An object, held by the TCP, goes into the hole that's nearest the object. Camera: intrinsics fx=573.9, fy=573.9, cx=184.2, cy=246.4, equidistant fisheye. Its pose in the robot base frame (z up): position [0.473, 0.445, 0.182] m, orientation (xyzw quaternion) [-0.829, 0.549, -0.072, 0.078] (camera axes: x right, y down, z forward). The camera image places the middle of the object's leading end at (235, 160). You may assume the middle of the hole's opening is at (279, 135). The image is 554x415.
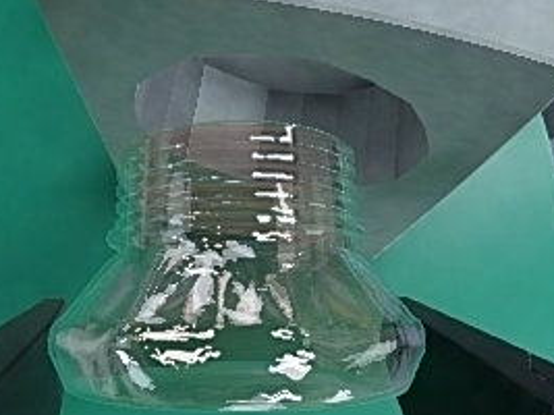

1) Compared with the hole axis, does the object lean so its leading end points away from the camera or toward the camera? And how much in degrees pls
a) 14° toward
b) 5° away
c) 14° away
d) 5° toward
d
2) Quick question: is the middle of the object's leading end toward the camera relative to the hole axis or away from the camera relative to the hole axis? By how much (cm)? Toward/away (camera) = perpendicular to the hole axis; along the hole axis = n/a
away, 0.12 cm
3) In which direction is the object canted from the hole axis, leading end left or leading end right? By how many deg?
left, 10°
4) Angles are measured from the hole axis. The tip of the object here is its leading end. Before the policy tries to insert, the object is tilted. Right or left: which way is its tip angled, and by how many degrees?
Left, 10 degrees
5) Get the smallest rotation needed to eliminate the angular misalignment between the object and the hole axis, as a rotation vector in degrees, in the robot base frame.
[-1, 3, -11]
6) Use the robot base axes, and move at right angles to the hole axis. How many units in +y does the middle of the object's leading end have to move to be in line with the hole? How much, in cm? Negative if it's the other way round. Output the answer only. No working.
-0.70
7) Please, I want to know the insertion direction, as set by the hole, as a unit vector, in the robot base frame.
[0.98, 0.21, 0.00]
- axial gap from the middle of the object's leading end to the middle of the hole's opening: 0.60 cm
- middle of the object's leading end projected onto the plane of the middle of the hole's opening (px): (240, 131)
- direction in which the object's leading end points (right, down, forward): [0.00, -0.99, 0.15]
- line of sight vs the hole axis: 65°
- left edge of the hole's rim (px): (132, 112)
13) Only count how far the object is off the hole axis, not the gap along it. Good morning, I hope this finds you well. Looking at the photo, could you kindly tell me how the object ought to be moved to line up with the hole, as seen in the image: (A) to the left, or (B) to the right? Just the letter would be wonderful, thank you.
B
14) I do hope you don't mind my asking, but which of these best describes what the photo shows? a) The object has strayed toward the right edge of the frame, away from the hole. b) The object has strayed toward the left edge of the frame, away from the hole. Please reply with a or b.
b
